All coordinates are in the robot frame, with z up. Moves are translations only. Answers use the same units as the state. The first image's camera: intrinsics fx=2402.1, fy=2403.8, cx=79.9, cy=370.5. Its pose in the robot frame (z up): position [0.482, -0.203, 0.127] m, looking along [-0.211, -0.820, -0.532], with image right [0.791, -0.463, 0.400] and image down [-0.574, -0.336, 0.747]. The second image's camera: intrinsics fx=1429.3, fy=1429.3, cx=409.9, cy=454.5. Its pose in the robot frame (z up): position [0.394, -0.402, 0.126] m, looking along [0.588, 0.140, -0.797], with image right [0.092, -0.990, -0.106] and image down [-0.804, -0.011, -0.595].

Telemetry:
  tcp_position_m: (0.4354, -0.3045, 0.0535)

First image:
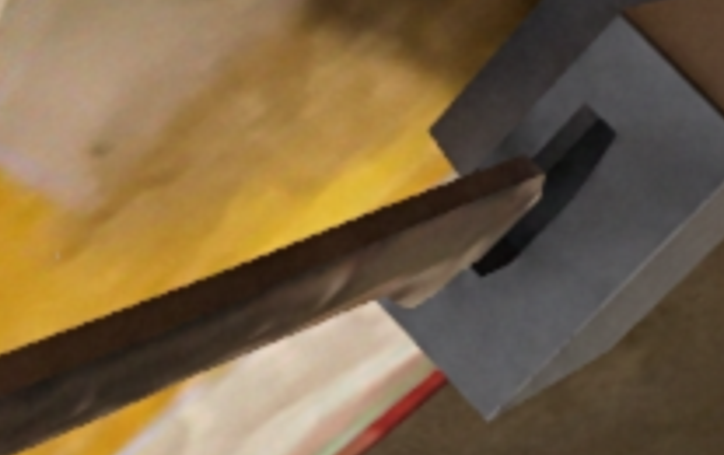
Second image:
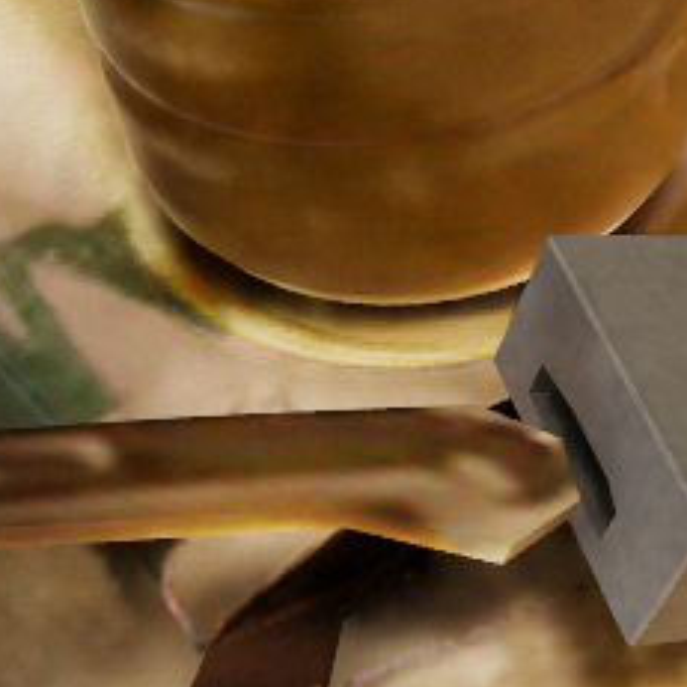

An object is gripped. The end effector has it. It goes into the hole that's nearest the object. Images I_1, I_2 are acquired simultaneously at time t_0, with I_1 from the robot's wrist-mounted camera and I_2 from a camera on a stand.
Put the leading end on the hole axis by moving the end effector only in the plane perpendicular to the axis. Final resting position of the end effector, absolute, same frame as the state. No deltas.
(0.4381, -0.3036, 0.0541)
